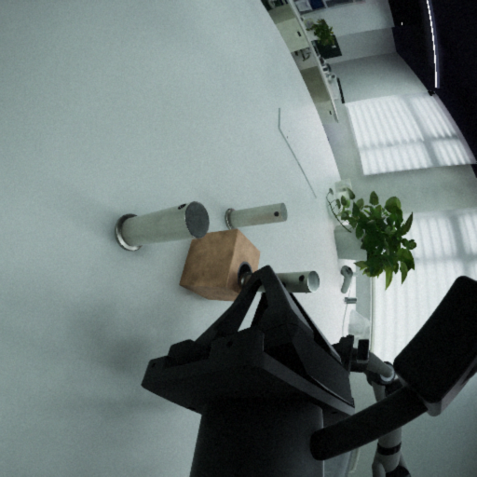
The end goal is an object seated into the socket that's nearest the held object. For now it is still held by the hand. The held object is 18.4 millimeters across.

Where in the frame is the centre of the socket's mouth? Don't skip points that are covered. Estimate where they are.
[245, 276]
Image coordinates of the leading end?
[247, 283]
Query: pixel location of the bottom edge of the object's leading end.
[247, 294]
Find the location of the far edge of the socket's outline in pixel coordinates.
[251, 277]
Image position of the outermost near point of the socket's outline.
[238, 276]
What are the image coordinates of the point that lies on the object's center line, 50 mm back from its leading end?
[297, 282]
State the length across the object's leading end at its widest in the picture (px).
23 px
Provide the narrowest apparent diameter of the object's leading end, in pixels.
18 px
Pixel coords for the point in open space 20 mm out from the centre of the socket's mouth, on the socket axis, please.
[268, 276]
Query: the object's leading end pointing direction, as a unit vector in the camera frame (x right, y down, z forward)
[-0.61, 0.15, 0.78]
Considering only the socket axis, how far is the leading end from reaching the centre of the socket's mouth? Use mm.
4 mm
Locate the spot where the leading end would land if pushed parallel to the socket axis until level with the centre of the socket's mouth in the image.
[243, 283]
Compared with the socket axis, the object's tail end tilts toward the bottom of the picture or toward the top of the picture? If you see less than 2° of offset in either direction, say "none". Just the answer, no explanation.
none
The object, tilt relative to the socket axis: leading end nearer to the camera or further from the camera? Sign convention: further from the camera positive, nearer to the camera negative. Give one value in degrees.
21
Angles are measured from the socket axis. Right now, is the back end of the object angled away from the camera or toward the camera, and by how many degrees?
Toward the camera, 21 degrees
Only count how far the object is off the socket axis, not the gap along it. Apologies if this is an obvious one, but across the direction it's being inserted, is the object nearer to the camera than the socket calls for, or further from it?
nearer
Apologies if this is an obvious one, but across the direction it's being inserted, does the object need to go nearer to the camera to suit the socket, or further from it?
further
